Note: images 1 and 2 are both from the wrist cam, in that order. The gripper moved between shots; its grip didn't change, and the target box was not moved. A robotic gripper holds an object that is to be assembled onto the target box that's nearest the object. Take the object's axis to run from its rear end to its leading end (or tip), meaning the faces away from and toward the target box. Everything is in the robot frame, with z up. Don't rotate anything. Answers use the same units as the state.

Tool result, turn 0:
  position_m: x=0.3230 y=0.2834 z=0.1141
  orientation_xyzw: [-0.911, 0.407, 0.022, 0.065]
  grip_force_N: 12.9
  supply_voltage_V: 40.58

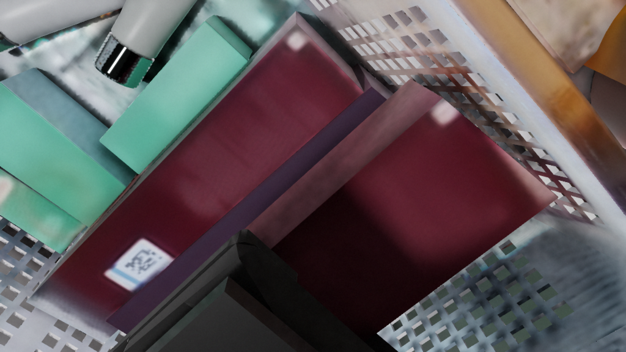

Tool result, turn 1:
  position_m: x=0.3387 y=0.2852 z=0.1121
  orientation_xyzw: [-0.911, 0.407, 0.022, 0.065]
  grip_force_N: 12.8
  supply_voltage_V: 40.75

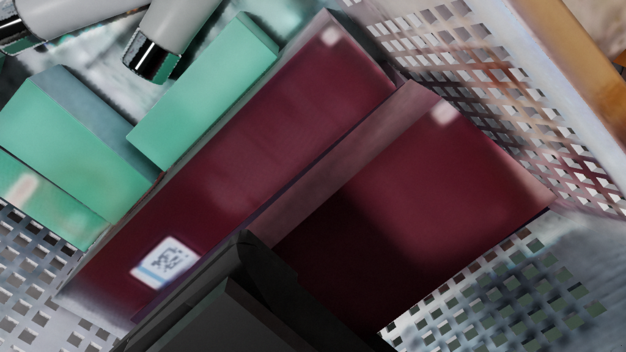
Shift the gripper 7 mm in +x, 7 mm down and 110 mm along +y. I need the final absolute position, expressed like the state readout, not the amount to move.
x=0.3457 y=0.3952 z=0.1051
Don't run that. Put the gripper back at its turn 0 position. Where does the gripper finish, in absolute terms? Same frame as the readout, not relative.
x=0.3230 y=0.2834 z=0.1141
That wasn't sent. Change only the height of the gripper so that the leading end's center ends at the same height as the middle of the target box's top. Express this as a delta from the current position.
x=0.0000 y=0.0000 z=-0.0235
